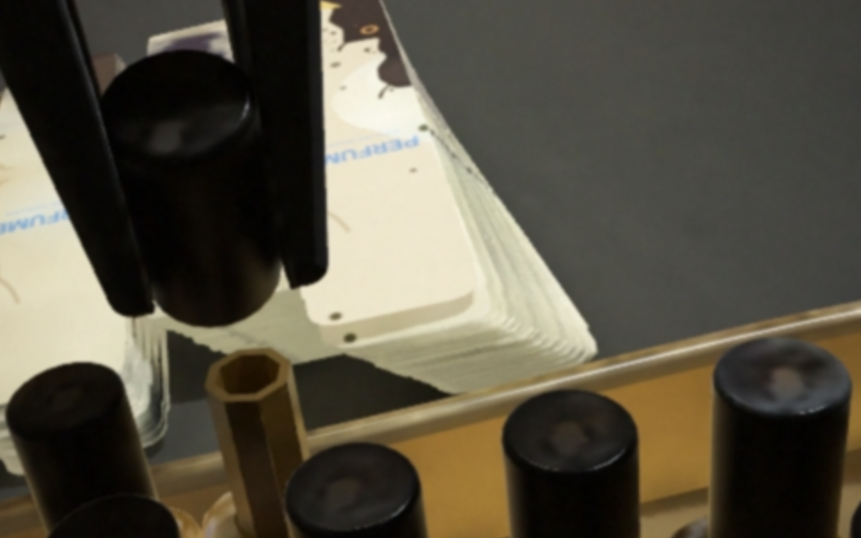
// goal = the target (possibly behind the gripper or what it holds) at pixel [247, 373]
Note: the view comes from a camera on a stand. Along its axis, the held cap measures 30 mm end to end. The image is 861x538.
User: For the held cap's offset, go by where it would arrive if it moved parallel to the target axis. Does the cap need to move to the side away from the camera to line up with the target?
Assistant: Yes
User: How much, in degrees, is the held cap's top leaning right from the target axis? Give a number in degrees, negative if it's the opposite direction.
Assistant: +0.1
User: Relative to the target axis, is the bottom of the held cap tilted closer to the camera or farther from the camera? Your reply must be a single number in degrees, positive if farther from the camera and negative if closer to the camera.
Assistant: +22.3
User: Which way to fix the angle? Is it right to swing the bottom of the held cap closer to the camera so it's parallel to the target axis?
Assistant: yes
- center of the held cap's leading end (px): (215,274)
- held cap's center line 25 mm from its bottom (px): (182,132)
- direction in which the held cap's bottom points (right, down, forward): [0.04, 0.59, 0.81]
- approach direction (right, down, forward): [0.13, 0.84, 0.53]
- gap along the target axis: 22.6 mm
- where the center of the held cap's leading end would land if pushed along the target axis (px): (250,422)
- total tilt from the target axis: 22.3°
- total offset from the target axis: 10.0 mm
